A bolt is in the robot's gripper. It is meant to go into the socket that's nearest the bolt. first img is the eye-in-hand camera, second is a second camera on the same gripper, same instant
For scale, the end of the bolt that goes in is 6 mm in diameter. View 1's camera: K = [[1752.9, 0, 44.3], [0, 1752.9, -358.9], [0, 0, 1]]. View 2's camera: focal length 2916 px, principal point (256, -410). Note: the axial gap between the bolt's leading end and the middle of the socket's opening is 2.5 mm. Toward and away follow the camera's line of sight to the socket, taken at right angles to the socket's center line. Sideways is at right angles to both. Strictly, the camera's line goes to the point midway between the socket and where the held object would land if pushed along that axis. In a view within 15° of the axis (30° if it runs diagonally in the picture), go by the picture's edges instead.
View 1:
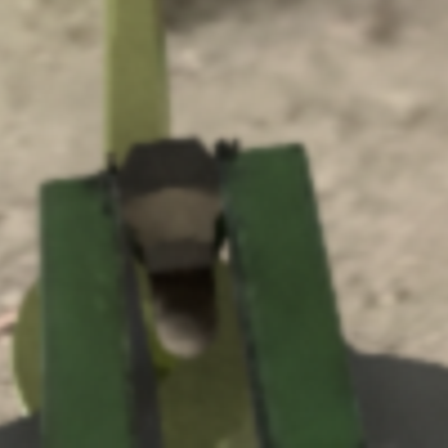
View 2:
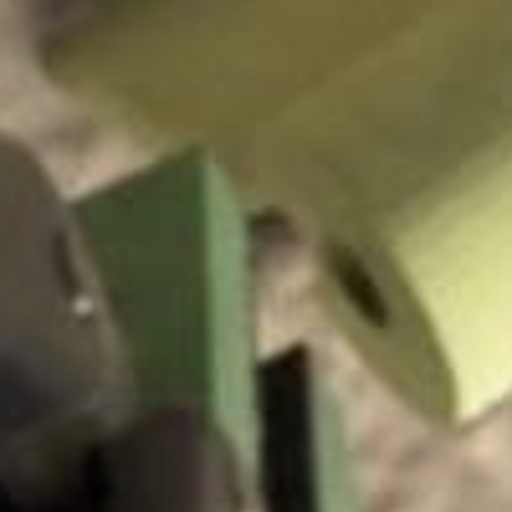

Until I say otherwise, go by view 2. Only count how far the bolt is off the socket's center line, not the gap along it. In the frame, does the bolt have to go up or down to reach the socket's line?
It has to go down in the frame.
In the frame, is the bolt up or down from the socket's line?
It's up from the line in the frame.
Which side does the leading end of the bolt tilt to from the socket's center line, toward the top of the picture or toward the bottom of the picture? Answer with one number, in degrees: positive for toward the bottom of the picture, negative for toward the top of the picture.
2
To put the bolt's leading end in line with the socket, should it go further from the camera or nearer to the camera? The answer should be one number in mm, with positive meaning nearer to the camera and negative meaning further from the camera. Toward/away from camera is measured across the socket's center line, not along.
-2
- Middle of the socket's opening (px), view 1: (136, 344)
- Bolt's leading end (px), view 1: (187, 328)
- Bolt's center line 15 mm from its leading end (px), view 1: (177, 247)
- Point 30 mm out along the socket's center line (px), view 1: (109, 194)
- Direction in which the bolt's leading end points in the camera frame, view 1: [0.11, 0.74, 0.66]
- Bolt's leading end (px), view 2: (295, 239)
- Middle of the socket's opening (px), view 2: (352, 278)
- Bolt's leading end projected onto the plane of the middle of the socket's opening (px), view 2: (323, 219)
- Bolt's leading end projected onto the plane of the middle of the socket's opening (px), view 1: (188, 339)
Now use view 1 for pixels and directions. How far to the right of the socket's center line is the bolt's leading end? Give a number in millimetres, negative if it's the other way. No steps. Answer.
5
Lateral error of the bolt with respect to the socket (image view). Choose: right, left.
Right
